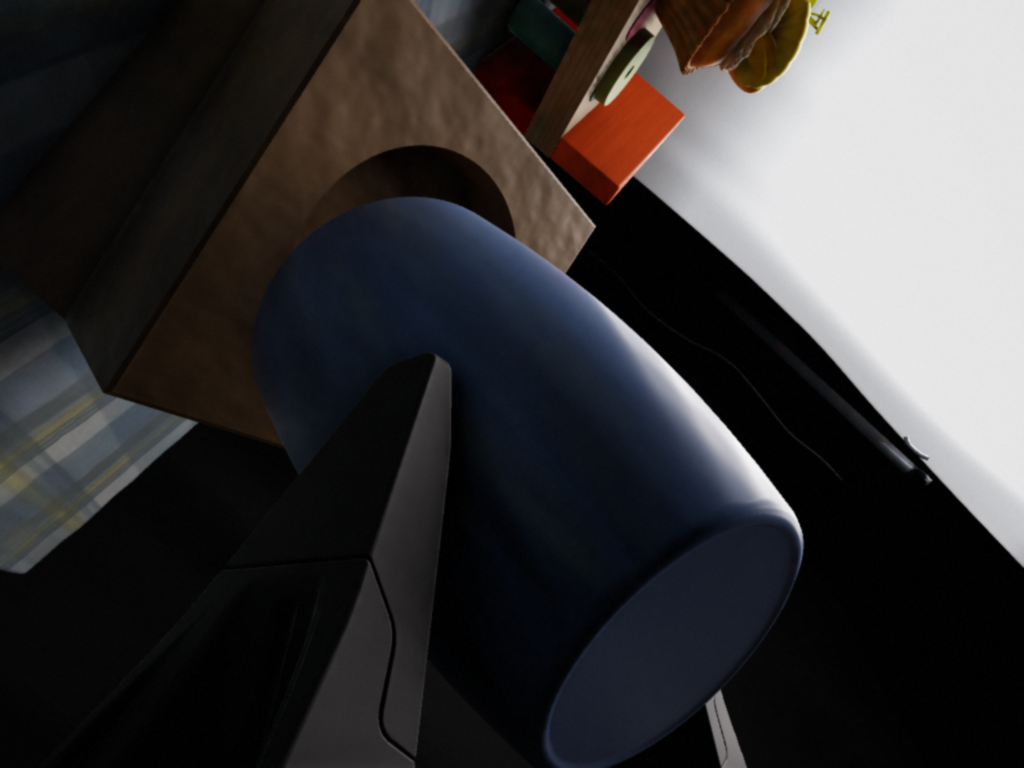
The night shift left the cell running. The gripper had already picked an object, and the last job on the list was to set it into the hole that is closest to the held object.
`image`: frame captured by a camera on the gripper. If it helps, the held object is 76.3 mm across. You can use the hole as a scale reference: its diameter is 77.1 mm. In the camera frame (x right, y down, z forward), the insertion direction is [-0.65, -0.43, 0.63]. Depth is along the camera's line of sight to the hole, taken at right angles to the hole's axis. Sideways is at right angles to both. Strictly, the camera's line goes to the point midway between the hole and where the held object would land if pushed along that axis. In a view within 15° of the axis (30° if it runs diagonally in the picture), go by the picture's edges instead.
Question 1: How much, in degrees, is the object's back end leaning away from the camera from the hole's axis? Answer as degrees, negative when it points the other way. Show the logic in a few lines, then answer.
If it were straight, the object would be seen about 41° from end-on
It's seen about 34° from end-on
Its back end leans 41 - 34 = 7° nearer to the camera, so its leading end points further from the camera
So: -7
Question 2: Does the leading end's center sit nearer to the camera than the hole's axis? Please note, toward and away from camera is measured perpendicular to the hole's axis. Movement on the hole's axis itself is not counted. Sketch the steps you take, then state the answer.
Leading end at (403, 340), hole at (415, 286)
Gap along the axis ≈ 15.4 mm
Pushed straight in, it lands at (374, 319)
Its miss has a component of 15.9 px nearer to the camera
Scale that way ≈ 2.83 px/mm
Offset = 15.9 / 2.83 = 5.6 mm
So: Yes
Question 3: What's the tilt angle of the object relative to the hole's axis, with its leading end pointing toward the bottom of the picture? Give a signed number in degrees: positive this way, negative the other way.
-6
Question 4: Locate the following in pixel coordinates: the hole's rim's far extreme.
(489, 339)
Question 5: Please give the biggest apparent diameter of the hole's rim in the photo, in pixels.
271
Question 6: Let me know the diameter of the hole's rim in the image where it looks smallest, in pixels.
218
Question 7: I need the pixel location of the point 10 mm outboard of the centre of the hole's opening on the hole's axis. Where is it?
(434, 297)
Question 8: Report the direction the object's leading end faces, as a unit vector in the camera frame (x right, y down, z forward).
[-0.51, -0.47, 0.72]
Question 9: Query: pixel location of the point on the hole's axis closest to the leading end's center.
(445, 304)
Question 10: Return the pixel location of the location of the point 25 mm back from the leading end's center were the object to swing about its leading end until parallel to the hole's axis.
(459, 380)
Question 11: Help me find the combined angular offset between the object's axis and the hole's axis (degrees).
10
